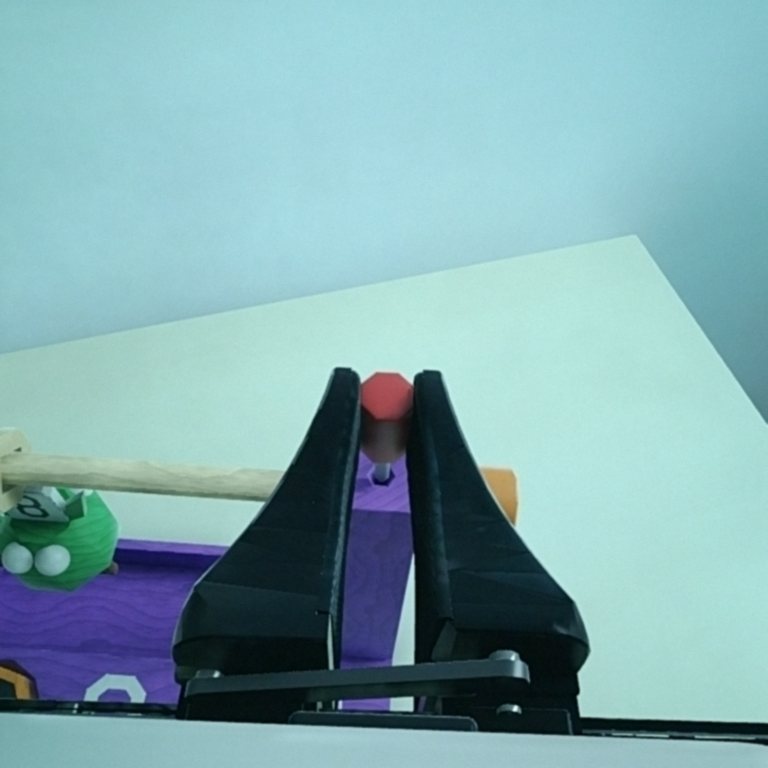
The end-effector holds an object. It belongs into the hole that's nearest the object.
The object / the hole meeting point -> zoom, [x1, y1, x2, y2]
[330, 430, 430, 530]
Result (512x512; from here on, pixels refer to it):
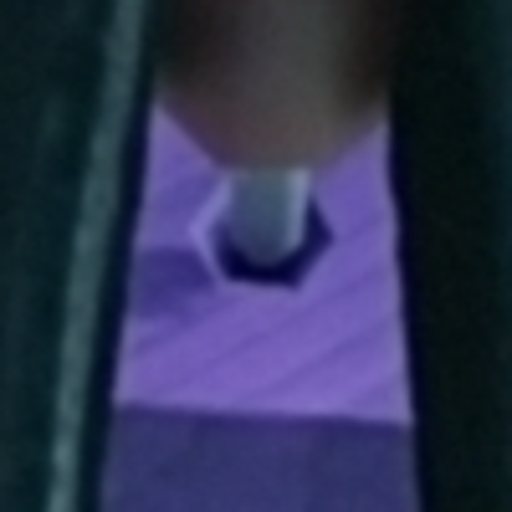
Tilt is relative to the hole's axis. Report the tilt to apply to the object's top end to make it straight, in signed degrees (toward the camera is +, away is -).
-4°
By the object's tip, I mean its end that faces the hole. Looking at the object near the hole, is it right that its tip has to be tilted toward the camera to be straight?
Yes
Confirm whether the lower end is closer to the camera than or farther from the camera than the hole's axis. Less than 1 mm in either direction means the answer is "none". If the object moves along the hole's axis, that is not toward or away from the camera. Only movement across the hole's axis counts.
closer
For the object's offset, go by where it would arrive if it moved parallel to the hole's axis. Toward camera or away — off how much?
1.8 mm toward the camera.
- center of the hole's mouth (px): x=260, y=232
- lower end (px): x=264, y=247
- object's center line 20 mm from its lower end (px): x=274, y=92
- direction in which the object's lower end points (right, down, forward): [-0.03, 0.51, 0.86]
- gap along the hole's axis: 1.7 mm
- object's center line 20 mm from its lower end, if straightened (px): x=278, y=67
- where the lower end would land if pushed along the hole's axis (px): x=262, y=261
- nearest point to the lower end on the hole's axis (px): x=261, y=219
